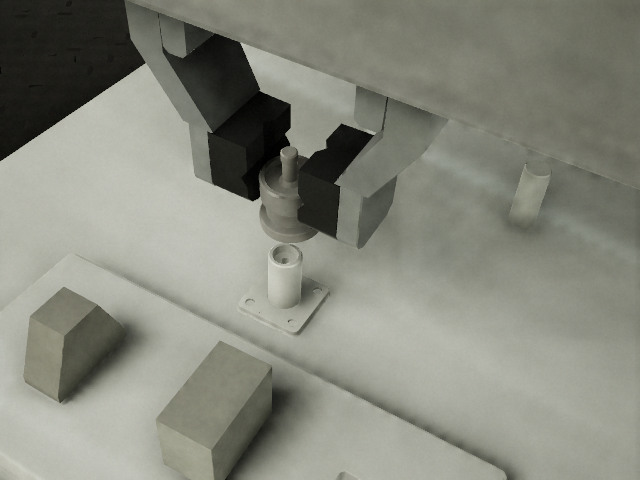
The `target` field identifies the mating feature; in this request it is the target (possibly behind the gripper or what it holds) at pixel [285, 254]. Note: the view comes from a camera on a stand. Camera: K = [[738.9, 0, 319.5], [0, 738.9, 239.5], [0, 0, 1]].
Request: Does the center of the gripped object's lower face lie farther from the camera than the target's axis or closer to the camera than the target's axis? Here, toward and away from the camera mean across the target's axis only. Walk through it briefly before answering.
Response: Lower end at [291, 219], target at [285, 254]
Gap along the axis ≈ 9.6 mm
Pushed straight on, it lands at [290, 248]
Its miss has a component of 5.8 px farther from the camera
Scale that way ≈ 2.97 px/mm
Offset = 5.8 / 2.97 = 2.0 mm
Final answer: Farther
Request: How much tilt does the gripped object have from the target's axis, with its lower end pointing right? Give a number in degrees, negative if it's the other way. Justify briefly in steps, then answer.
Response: Lower end at [291, 219]
20 mm back along its center line: [289, 158]
If it were straight, that would be at [294, 151]
The difference has a component of 4.7 px left
At about 4.73 px/mm, that's 4.7 / 4.73 = 1.0 mm
Its tail end leans asin(1.0 / 20) = 3° that way, so its lower end points right
Final answer: 3
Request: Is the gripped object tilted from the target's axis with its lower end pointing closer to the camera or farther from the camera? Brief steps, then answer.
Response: If it were straight, the gripped object would be seen about 47° from end-on
It's seen about 41° from end-on
Its tail end leans 47 - 41 = 6° closer to the camera, so its lower end points farther from the camera
Final answer: Farther
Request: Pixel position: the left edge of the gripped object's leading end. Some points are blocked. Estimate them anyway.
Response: [259, 219]
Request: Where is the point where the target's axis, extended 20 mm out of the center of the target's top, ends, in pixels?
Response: [287, 190]
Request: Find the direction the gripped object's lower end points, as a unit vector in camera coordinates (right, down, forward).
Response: [0.00, 0.63, 0.78]
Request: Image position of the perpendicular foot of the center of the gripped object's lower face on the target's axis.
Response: [286, 225]
